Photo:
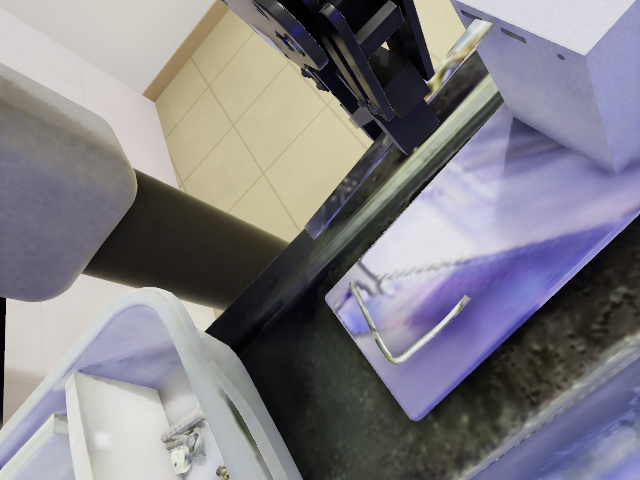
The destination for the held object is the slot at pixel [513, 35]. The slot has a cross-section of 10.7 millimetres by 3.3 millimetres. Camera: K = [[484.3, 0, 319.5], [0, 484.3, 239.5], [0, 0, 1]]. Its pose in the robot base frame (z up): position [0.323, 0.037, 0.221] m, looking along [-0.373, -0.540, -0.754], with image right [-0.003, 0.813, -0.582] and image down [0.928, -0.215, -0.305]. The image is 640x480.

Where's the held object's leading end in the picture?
[484, 21]
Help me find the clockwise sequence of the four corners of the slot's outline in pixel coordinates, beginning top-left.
[499, 26], [524, 37], [527, 44], [502, 32]
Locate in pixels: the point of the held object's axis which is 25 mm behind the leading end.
[433, 83]
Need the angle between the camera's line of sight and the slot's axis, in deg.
71
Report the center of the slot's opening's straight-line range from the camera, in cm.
18.1 cm
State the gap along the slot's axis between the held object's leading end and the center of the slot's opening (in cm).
0.11
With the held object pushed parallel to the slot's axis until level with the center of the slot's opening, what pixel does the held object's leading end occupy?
[487, 19]
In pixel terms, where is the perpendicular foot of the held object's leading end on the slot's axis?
[510, 38]
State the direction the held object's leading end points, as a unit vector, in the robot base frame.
[-0.63, 0.78, 0.00]
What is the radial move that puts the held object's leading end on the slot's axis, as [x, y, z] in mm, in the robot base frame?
[7.9, 6.3, -3.3]
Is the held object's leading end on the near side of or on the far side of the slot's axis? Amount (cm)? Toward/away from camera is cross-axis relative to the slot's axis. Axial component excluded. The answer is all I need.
0.40 cm to the far side
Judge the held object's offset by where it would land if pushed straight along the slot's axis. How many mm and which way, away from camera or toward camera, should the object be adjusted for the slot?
4.0 mm toward the camera.
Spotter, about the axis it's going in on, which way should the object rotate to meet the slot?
Clockwise
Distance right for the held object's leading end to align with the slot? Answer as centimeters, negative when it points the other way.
0.99
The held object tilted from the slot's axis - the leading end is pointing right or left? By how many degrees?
1° left
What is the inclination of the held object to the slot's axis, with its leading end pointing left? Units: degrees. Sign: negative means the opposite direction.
1
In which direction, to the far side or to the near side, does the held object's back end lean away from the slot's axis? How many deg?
0°
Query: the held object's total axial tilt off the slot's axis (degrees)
1
